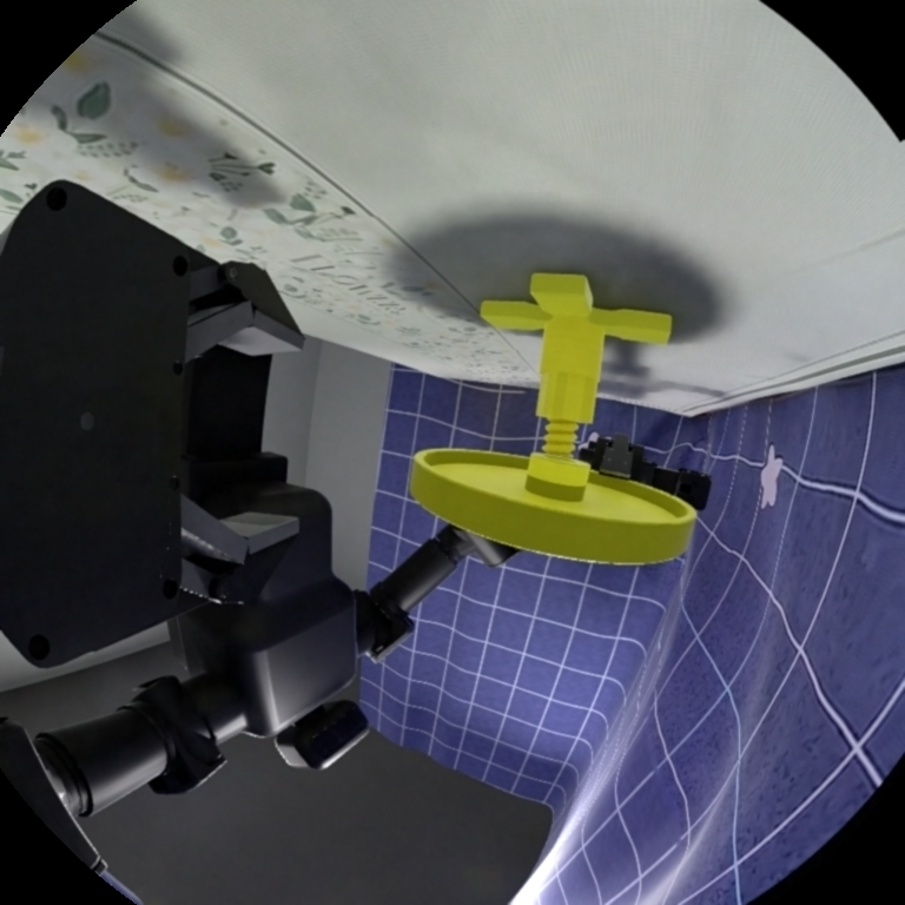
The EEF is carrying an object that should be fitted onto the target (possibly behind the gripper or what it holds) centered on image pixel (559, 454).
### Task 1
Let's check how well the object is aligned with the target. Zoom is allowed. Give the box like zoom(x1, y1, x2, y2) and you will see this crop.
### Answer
zoom(500, 420, 620, 540)
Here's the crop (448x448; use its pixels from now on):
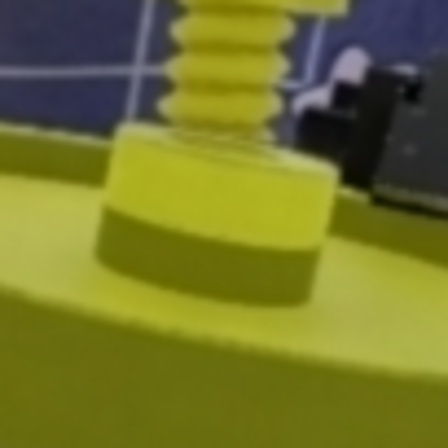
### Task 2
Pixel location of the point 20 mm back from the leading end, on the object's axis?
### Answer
(206, 254)
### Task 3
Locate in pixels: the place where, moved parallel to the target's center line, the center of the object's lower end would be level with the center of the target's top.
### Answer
(231, 131)
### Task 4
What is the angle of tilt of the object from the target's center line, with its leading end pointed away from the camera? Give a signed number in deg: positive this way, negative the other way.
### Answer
-1
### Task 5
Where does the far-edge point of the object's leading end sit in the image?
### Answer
(229, 137)
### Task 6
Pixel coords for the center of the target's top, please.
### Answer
(221, 130)
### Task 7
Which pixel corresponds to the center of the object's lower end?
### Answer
(228, 147)
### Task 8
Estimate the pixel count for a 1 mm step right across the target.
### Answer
5.5
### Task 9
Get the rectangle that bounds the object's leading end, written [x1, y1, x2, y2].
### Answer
[117, 123, 338, 172]
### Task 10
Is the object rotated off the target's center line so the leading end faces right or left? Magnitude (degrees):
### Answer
Right, 2°
